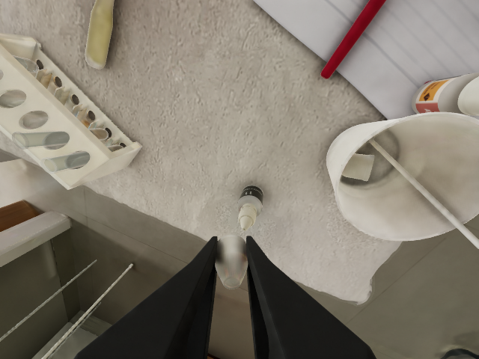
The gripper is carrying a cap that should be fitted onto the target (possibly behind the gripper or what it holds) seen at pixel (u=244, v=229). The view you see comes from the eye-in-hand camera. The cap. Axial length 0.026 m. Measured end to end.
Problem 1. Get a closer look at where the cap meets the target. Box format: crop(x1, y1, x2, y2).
crop(170, 210, 270, 310)
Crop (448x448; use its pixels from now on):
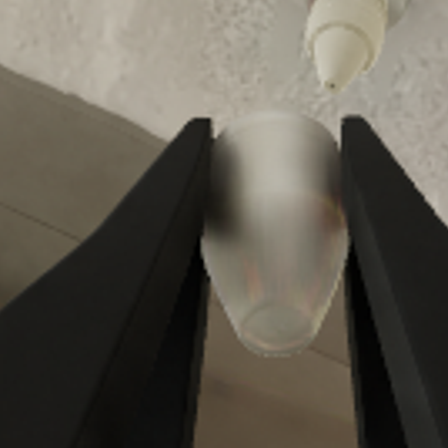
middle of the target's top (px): (332, 86)
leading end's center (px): (274, 163)
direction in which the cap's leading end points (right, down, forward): [-0.06, -0.37, 0.93]
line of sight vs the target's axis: 39 degrees
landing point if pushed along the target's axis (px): (298, 92)
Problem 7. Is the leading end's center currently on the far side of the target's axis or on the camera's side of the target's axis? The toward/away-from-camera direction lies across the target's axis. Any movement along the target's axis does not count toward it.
far side
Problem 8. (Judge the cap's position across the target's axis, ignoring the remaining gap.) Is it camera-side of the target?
No.
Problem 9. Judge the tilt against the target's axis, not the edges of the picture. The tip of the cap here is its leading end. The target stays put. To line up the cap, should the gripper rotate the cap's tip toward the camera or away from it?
Rotate the tip 5° toward the camera.
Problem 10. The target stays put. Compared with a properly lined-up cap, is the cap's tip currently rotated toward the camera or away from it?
The tip is rotated 5° away from the camera.
